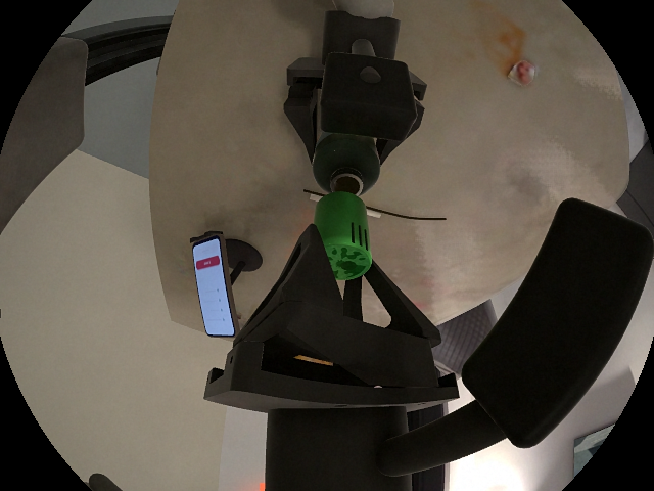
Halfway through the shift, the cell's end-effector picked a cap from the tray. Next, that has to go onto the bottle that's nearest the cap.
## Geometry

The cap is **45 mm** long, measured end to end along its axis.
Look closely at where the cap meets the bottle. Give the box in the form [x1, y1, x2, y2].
[270, 160, 410, 300]
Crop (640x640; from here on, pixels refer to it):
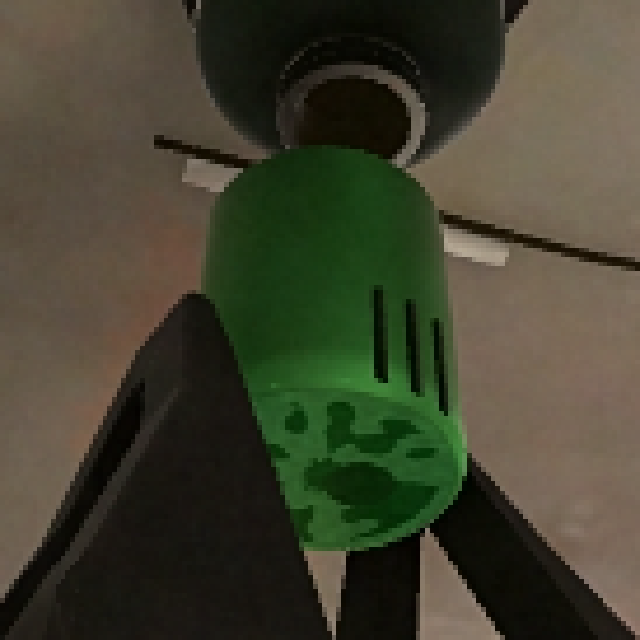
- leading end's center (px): (324, 240)
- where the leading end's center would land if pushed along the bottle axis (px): (325, 136)
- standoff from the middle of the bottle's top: 2.8 cm
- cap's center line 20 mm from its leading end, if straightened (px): (322, 333)
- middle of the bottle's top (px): (352, 128)

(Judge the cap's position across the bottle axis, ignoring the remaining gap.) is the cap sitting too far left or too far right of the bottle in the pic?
too far left

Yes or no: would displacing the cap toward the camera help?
Yes

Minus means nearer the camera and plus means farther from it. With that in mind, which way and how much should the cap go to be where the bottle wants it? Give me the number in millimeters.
-2 mm
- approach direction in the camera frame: [0.05, -0.76, 0.65]
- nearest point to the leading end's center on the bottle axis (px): (353, 232)
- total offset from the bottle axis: 0.5 cm
